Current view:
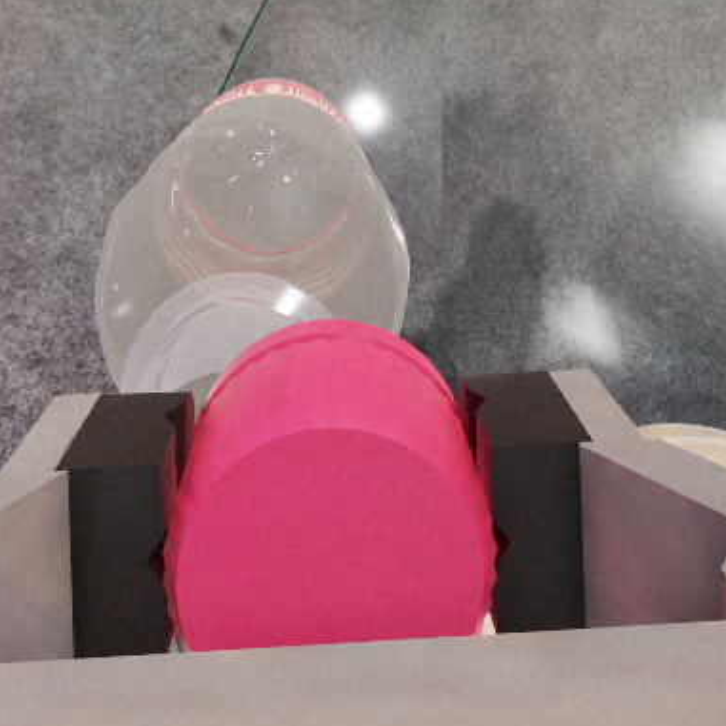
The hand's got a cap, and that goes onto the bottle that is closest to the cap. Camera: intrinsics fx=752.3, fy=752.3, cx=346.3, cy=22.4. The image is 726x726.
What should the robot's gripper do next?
Swing the cap's rear end 3° right, pivoting on its leading end. Shift the cap 1.15 cm left and 0.32 cm away from the camera. Then guide it straight on.
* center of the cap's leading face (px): [329, 455]
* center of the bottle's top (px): [229, 462]
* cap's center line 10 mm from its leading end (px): [330, 513]
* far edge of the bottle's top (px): [226, 571]
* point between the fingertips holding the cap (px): [328, 439]
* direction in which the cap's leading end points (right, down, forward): [-0.03, 0.00, 1.00]
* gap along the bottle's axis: 0.46 cm
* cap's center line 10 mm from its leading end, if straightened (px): [334, 512]
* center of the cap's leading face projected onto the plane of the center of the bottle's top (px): [327, 434]
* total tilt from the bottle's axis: 3°
